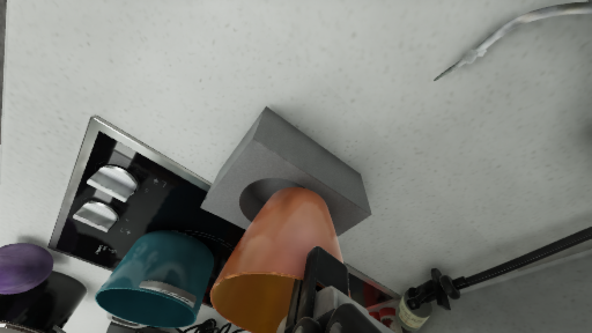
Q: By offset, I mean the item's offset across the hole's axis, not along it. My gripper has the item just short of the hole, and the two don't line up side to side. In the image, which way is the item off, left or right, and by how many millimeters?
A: Right, 17.0 mm

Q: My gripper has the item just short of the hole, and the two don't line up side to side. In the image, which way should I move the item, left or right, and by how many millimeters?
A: Left, 17.0 mm

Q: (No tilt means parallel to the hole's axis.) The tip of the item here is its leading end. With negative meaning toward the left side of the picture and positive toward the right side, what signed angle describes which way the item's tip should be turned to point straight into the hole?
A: -5°

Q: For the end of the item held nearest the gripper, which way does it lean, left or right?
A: left

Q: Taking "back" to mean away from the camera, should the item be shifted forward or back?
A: back

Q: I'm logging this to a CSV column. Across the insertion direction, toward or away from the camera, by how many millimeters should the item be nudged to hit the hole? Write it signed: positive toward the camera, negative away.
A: -3.0

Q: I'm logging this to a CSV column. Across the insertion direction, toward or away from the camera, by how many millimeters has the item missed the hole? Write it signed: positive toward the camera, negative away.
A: 3.0

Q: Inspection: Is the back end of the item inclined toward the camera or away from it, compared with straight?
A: The back end is inclined 2° toward the camera.

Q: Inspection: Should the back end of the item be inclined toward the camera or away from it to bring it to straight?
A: The back end should be inclined 2° away from the camera.

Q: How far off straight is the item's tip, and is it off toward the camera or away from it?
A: 2°, away from the camera
